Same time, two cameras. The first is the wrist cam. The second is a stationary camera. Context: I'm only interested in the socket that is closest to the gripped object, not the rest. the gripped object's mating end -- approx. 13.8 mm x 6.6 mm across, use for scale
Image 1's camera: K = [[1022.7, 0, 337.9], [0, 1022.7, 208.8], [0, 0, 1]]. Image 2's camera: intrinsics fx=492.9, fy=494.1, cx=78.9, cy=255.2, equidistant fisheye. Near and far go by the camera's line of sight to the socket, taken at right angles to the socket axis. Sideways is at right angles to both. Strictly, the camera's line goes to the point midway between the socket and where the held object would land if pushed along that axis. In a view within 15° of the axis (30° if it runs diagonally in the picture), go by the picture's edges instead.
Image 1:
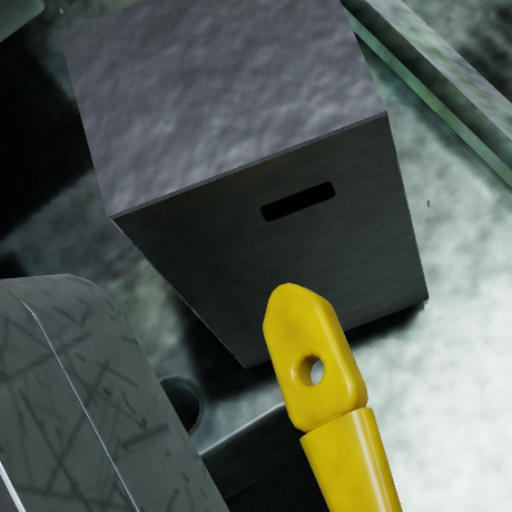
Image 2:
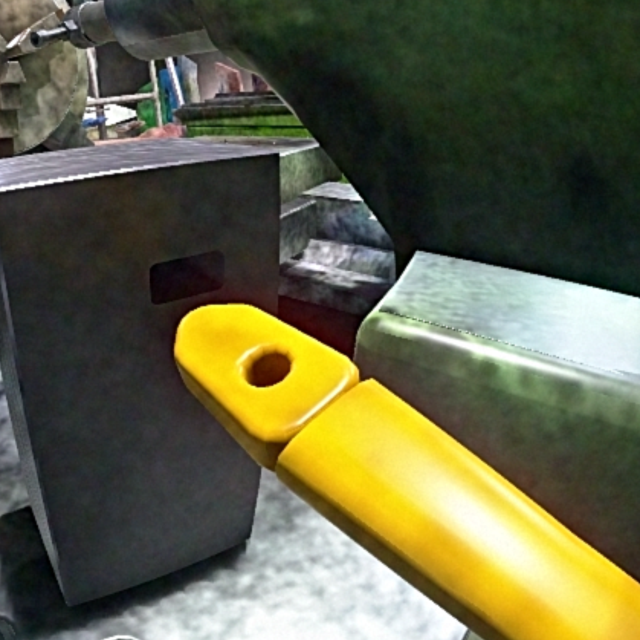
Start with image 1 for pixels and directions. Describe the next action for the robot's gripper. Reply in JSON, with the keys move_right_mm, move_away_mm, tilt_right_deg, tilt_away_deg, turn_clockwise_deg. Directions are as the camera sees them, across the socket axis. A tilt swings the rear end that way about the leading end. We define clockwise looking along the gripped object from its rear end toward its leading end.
{"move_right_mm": 7.3, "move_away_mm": -1.5, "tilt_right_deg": -1, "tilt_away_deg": 0, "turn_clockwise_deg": 19}
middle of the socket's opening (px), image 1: (298, 201)
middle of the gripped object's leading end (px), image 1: (286, 287)
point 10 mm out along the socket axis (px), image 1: (314, 247)
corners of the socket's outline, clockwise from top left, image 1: (257, 207), (330, 180), (336, 196), (266, 223)
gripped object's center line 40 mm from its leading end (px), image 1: (361, 496)
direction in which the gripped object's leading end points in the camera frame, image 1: [-0.34, -0.84, 0.42]
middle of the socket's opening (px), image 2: (188, 277)
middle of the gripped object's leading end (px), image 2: (194, 327)
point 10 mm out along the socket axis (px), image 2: (220, 296)
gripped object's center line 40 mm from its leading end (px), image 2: (424, 504)
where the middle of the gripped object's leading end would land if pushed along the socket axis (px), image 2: (149, 292)
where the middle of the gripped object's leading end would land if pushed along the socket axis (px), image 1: (262, 218)

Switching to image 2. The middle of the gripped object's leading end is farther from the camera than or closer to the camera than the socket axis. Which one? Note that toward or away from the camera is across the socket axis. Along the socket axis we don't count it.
closer

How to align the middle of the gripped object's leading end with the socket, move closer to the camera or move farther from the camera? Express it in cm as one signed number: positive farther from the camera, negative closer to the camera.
0.48
